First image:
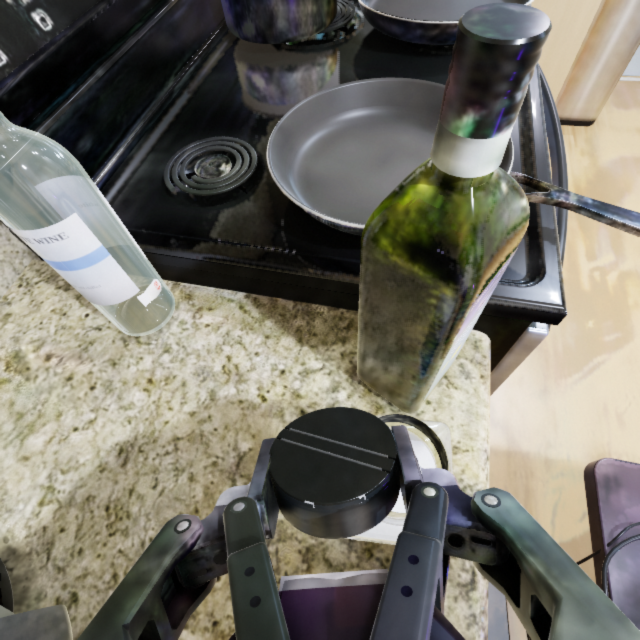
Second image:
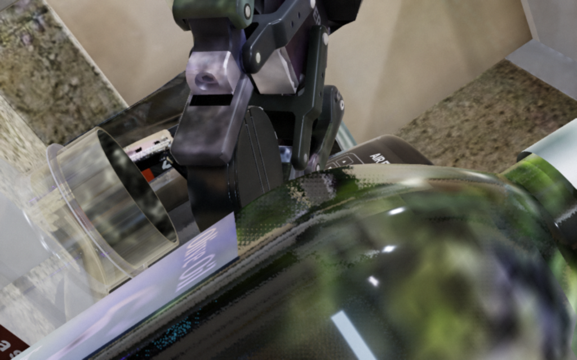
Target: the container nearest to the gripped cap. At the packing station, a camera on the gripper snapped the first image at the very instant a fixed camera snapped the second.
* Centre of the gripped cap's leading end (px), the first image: (337, 480)
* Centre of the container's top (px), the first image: (399, 460)
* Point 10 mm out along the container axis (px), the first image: (402, 456)
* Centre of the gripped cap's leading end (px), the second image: (215, 179)
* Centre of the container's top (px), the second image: (138, 185)
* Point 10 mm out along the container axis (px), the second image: (161, 170)
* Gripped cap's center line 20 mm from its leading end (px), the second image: (262, 175)
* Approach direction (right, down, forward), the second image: [-0.83, 0.55, -0.02]
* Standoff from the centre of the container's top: 22.1 mm
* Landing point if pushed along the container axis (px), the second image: (169, 209)
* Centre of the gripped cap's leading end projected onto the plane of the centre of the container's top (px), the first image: (338, 487)

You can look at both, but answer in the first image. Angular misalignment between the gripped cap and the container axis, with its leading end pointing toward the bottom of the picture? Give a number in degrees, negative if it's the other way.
34

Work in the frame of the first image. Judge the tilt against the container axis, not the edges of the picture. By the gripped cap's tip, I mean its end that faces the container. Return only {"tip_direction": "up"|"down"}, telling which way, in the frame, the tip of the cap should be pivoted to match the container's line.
{"tip_direction": "up"}

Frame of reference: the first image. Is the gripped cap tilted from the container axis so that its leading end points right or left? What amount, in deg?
Right, 5 degrees

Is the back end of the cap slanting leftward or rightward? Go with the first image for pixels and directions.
It slants leftward.

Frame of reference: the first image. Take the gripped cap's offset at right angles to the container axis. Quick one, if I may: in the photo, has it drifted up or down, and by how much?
Down, 12.4 mm

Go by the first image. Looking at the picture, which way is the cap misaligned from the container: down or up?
Down
